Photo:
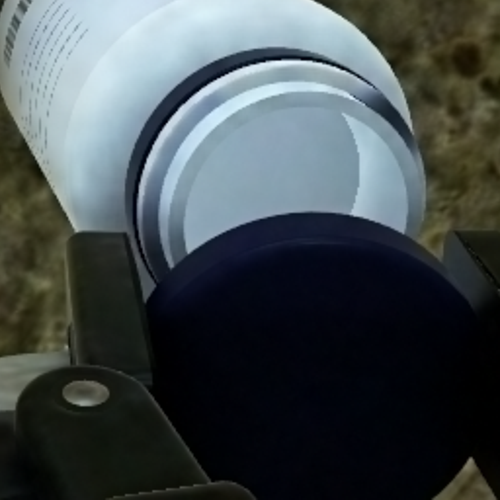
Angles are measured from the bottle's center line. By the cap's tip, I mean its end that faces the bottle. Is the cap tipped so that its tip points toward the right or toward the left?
Its tip points toward the right.
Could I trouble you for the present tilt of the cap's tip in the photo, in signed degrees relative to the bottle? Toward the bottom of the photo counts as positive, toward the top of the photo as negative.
-8.0°
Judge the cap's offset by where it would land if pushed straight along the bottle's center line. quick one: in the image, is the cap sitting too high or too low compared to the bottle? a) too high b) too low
b
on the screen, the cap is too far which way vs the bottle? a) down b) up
a
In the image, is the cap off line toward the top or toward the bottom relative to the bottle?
Toward the bottom
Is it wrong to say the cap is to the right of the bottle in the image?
Yes
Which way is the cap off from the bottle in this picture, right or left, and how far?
Left, 7.2 mm
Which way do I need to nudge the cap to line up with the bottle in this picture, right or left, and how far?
Right, 7.2 mm
